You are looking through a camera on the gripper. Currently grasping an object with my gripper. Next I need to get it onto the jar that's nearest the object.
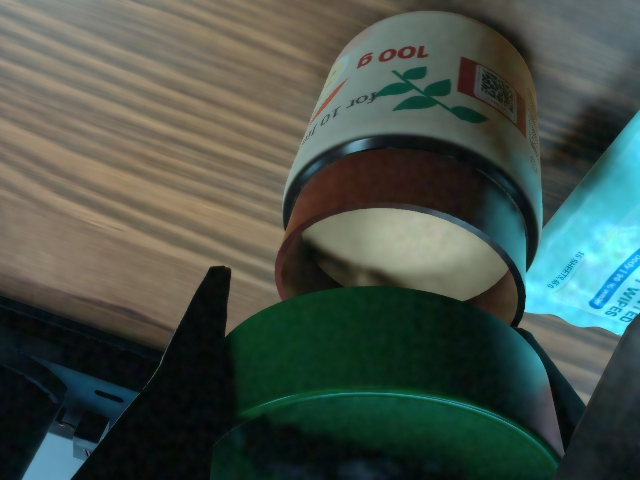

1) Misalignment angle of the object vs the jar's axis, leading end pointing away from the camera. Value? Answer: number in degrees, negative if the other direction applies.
+6

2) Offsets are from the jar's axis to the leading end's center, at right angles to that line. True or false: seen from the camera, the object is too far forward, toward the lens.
True

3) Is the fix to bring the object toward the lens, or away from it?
Away from the lens, 4.6 mm.

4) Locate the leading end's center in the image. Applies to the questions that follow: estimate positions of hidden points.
[373, 407]

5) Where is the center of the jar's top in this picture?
[395, 295]

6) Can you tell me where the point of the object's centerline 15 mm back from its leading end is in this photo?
[373, 477]

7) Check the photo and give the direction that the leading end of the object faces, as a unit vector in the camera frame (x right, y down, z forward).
[0.06, -0.65, 0.76]

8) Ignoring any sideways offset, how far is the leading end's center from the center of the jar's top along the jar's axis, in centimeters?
3.31 cm

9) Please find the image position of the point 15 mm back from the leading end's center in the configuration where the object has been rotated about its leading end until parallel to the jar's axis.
[360, 479]

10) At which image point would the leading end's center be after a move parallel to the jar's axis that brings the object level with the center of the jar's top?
[395, 282]

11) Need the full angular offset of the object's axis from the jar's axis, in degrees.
10°
